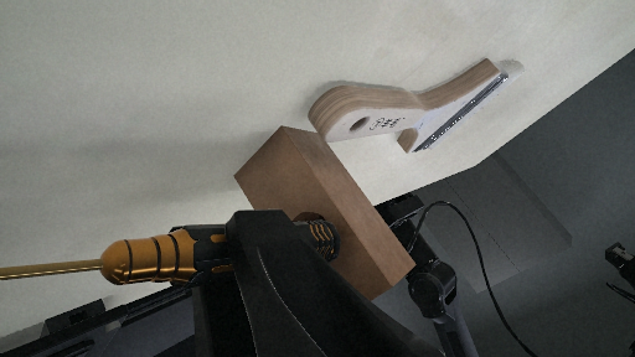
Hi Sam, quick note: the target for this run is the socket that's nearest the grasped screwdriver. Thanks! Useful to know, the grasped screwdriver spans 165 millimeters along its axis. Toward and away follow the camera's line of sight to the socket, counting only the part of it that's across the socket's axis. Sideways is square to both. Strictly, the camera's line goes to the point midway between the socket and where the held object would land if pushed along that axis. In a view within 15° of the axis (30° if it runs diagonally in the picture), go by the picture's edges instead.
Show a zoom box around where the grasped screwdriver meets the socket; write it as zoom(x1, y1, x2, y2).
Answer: zoom(220, 87, 490, 357)
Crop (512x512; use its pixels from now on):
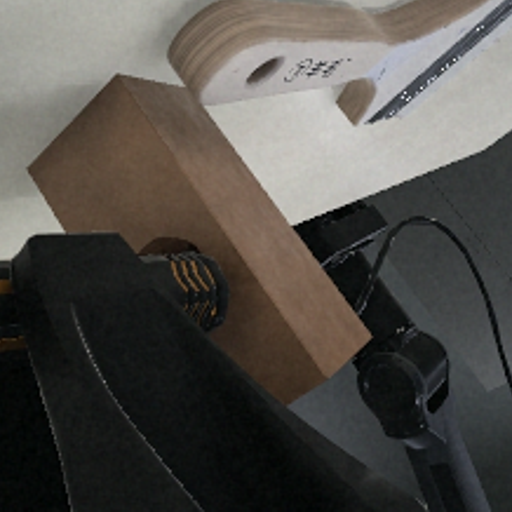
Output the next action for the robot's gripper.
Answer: Tilt the grasped screwdriver's tail end 9.1° down in the image and 10.1° toward the camera, pivoting on its leading end. Shift the grasped screwdriver 4.0 mm up in the image and 9.1 mm away from the camera. Then push it straight in.
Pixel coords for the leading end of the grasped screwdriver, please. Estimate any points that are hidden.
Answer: (198, 294)
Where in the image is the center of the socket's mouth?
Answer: (171, 285)
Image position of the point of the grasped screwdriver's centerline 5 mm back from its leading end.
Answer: (183, 295)
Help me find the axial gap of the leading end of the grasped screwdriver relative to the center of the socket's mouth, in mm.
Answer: 4.7 mm
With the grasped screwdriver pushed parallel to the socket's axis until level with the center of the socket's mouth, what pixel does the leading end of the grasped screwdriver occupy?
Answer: (207, 291)
